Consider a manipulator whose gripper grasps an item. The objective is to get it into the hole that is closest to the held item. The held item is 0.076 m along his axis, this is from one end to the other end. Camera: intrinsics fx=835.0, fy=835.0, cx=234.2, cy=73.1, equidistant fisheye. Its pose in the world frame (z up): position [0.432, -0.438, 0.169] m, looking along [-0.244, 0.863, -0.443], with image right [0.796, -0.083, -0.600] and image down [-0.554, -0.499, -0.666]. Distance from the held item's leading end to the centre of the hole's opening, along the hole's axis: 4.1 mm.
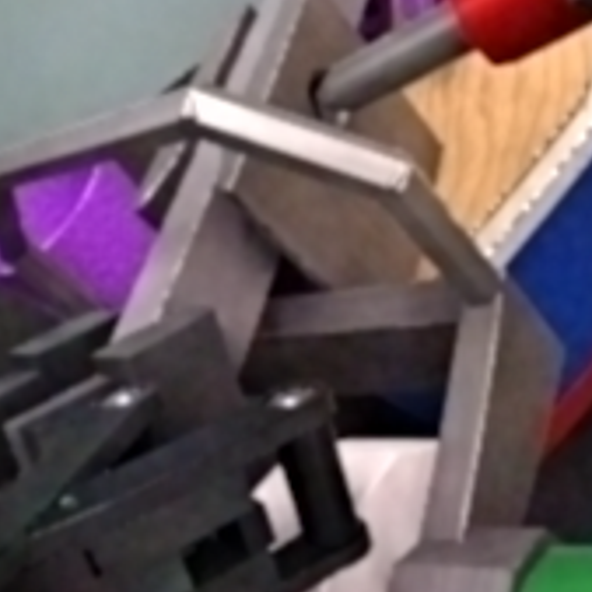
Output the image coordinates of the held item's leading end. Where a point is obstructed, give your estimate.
(326, 100)

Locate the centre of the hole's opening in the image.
(327, 99)

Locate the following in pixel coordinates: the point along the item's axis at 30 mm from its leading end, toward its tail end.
(465, 24)

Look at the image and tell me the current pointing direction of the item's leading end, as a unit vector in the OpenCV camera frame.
[-0.60, 0.39, 0.70]

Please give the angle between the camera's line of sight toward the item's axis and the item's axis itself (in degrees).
50 degrees

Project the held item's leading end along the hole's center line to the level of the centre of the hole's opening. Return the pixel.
(306, 105)

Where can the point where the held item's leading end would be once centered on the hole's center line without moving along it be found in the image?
(347, 94)

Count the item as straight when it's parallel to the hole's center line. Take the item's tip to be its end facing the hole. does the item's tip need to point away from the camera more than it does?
no

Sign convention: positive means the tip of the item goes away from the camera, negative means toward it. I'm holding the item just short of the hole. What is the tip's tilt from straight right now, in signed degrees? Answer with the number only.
7

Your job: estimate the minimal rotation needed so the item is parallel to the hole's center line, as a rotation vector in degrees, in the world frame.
[6, 11, -1]

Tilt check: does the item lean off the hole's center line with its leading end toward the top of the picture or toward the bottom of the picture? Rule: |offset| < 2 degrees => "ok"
Down

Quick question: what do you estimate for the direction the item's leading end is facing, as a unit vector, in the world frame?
[-0.86, 0.46, -0.21]

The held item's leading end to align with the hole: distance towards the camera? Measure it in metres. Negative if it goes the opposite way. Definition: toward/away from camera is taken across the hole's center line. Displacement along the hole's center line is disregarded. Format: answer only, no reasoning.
-0.007

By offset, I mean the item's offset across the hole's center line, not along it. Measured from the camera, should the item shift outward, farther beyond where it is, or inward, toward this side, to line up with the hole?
Outward

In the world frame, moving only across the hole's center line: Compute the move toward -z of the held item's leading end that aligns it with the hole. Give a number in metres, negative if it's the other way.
0.004

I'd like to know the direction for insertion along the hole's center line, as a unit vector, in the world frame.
[-0.87, 0.48, 0.01]

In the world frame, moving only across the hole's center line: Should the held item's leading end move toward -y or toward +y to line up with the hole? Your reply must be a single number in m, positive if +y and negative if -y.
0.005
